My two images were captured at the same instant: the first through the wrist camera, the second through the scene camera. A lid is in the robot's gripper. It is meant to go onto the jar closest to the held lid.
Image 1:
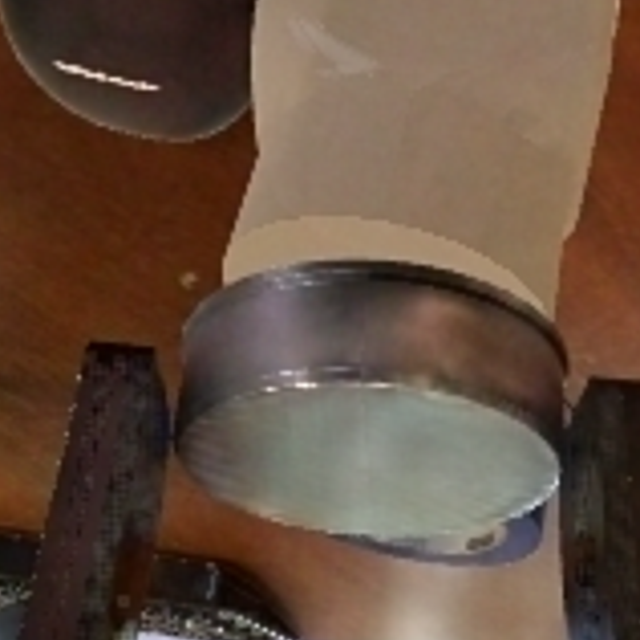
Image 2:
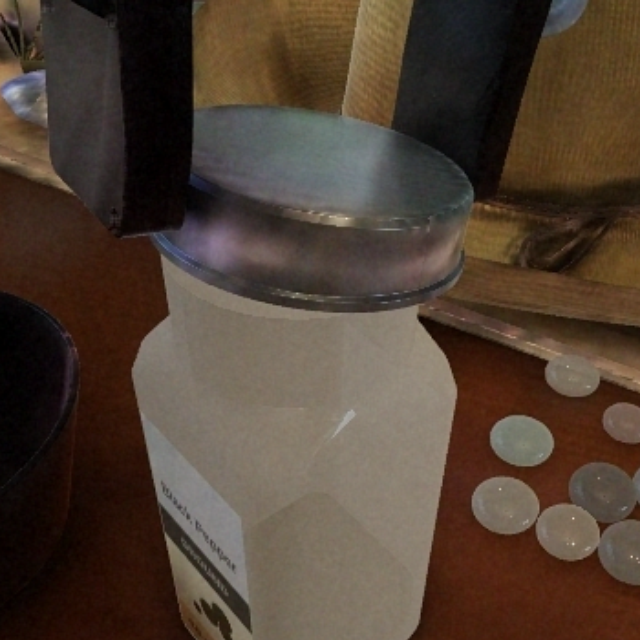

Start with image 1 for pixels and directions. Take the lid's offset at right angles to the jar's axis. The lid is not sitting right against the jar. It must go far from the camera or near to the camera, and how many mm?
Near to the camera, by 4.6 mm.
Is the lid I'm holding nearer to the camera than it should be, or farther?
It's farther than it should be.
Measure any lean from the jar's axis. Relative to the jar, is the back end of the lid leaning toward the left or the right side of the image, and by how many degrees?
Toward the right side, 8 degrees
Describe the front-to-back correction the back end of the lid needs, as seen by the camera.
Leaning away from the camera
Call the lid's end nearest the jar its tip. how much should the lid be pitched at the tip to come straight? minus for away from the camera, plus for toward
+2°
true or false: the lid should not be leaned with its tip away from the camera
true
